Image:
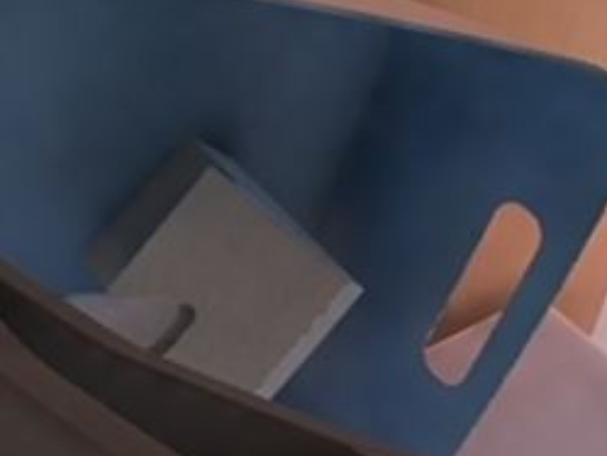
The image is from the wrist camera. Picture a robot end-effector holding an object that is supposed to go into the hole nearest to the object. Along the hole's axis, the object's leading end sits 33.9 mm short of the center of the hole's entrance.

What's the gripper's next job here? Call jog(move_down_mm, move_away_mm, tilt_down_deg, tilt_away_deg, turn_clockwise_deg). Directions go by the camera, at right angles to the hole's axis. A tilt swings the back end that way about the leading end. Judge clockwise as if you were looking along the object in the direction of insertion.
jog(1.2, 8.2, -1, -1, 0)
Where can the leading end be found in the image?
[162, 324]
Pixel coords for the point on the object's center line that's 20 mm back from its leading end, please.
[130, 324]
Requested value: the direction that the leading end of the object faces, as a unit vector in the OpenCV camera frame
[0.32, 0.19, 0.93]
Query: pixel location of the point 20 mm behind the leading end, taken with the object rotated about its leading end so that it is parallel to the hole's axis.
[132, 323]
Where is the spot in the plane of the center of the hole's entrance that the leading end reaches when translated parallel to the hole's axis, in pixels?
[202, 326]
